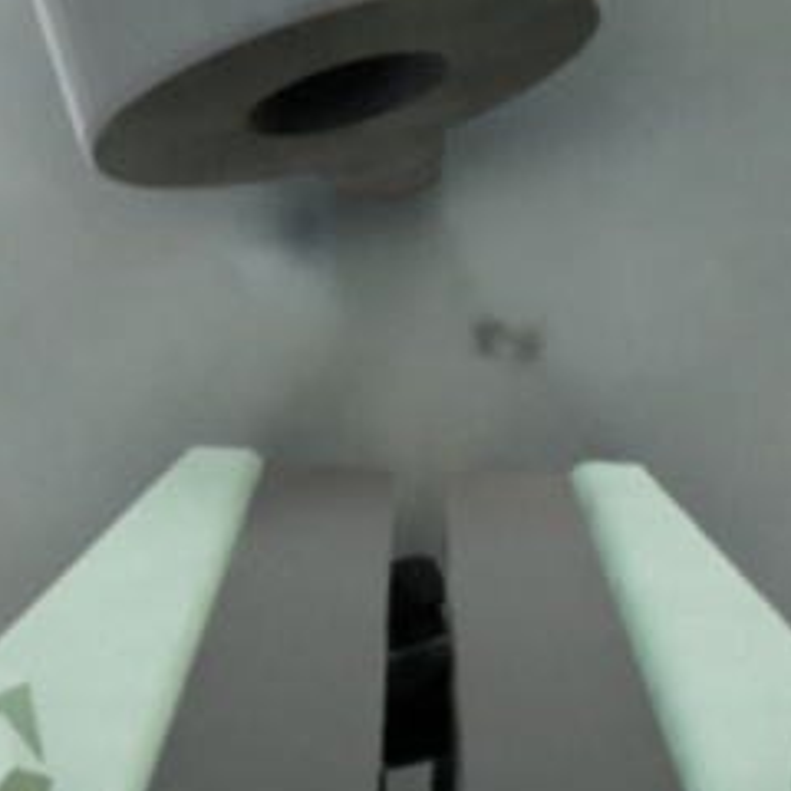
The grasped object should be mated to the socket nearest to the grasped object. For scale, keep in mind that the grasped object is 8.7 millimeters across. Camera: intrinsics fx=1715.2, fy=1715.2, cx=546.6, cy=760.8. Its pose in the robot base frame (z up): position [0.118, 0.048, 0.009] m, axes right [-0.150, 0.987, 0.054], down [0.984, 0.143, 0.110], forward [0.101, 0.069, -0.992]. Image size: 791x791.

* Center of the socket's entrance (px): [349, 95]
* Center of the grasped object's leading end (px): [390, 562]
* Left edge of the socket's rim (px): [244, 126]
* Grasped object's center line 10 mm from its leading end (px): [442, 726]
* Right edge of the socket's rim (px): [453, 65]
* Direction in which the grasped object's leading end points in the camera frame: [-0.30, -0.95, -0.09]
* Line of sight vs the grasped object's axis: 87°
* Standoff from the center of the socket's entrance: 25.2 mm
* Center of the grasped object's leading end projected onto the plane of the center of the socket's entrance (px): [258, 131]
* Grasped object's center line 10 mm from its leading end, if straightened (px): [440, 726]
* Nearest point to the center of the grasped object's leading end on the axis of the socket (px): [480, 535]

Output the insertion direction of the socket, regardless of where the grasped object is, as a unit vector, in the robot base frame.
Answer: [-0.90, -0.43, 0.00]

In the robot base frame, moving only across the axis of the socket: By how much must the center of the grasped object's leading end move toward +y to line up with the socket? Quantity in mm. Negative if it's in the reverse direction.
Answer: 4.9

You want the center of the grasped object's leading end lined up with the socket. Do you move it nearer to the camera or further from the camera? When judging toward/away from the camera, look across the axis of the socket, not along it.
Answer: Nearer

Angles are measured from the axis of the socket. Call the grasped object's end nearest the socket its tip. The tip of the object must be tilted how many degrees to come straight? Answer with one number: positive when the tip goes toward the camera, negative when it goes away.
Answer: +2°

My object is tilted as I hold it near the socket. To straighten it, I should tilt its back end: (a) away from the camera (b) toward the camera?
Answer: a

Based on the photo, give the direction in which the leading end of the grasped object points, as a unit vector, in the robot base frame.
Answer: [-0.90, -0.43, -0.03]
